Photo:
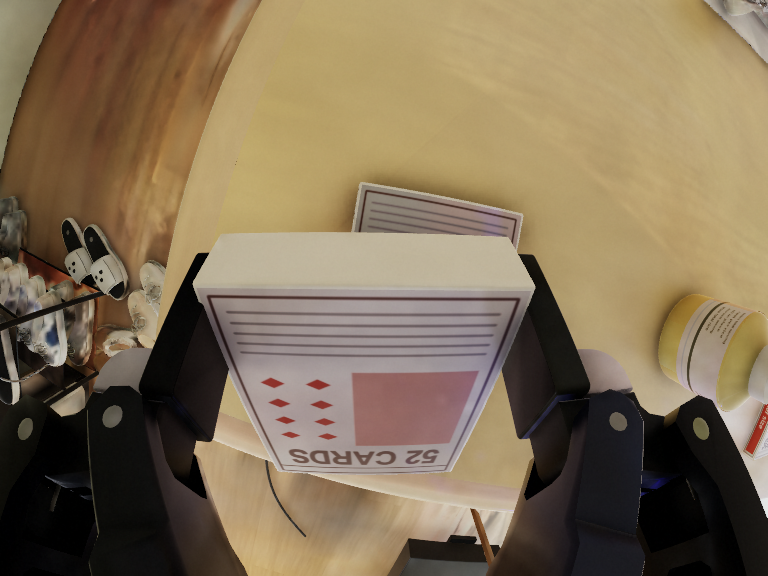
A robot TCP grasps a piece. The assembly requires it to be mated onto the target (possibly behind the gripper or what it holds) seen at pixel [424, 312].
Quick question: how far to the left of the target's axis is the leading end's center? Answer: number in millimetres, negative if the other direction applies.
23.6
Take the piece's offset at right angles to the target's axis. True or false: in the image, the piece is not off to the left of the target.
False
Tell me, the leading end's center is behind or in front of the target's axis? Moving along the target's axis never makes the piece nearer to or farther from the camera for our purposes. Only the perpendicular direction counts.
Behind
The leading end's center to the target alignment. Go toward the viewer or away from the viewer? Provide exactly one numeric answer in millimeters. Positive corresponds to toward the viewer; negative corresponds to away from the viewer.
1.8
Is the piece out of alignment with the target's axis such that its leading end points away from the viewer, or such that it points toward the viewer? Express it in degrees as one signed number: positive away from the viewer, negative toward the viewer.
-29
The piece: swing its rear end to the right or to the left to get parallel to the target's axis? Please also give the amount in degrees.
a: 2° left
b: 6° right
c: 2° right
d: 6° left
b
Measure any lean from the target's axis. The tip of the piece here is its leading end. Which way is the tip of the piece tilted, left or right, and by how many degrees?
Right, 6 degrees
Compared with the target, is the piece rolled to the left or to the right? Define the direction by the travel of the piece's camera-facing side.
Left
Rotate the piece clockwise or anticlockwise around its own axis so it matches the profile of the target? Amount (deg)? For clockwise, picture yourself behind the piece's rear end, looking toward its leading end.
8° clockwise
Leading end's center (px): (363, 363)
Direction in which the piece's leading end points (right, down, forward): [-0.03, -0.64, 0.77]
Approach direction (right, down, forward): [-0.03, -0.18, 0.98]
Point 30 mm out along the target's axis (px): (438, 336)
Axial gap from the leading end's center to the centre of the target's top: 34.7 mm
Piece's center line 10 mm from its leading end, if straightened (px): (362, 377)
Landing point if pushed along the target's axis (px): (366, 329)
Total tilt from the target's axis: 30°
